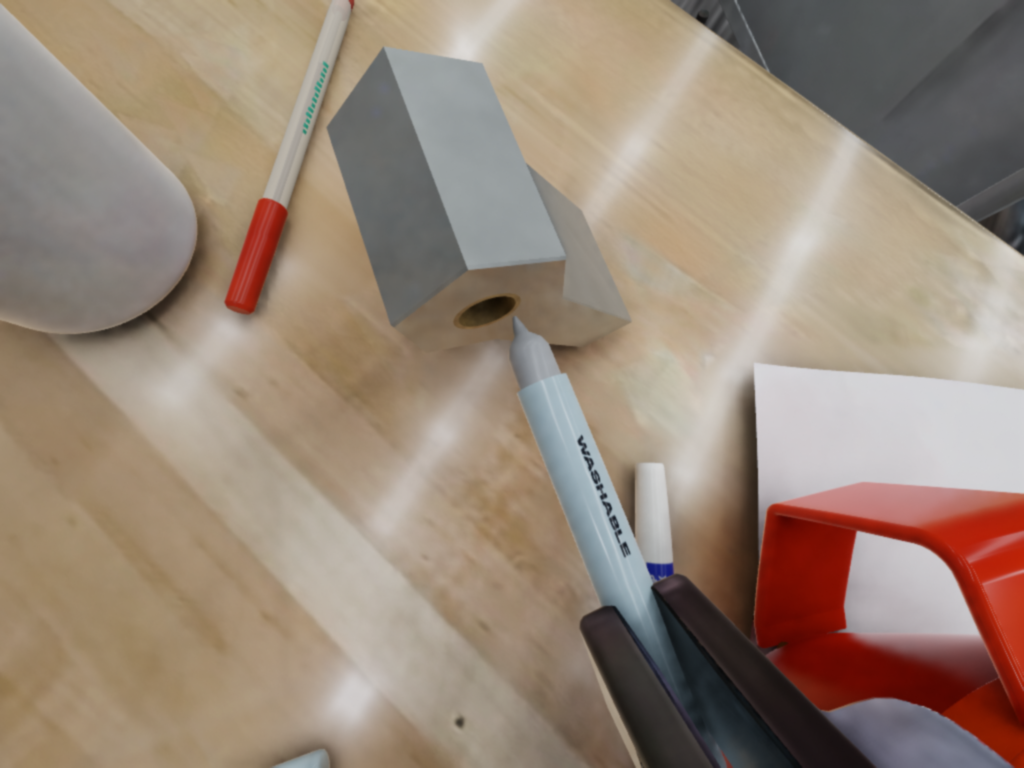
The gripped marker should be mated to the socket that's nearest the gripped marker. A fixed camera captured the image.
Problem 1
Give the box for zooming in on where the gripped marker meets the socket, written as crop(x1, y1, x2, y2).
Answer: crop(350, 260, 650, 560)
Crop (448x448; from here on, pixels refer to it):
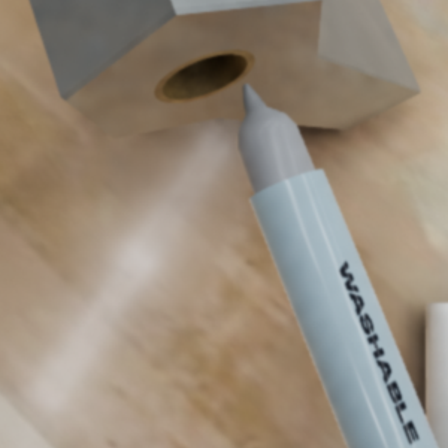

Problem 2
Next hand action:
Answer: Move the gripped marker 5 mm to the left. Then push it straight in.

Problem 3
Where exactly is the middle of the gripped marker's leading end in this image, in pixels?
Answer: (245, 84)

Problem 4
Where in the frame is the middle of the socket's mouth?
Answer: (205, 78)

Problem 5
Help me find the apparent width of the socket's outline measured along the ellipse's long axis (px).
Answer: 90 px

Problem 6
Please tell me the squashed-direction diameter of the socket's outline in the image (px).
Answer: 34 px

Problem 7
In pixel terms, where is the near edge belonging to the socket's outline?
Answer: (197, 61)

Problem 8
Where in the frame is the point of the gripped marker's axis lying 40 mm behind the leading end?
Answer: (360, 370)

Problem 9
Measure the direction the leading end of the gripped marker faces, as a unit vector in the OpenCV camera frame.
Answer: [-0.36, -0.92, 0.15]

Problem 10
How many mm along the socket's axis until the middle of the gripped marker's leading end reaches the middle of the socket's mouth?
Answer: 3 mm

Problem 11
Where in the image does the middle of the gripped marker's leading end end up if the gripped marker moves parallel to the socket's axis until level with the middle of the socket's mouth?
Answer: (237, 65)

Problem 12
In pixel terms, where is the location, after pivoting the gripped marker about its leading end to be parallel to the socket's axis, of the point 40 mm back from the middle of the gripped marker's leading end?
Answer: (358, 373)

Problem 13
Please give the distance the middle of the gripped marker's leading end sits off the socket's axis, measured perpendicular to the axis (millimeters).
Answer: 5 mm

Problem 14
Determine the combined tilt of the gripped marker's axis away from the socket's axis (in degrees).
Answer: 2.0°
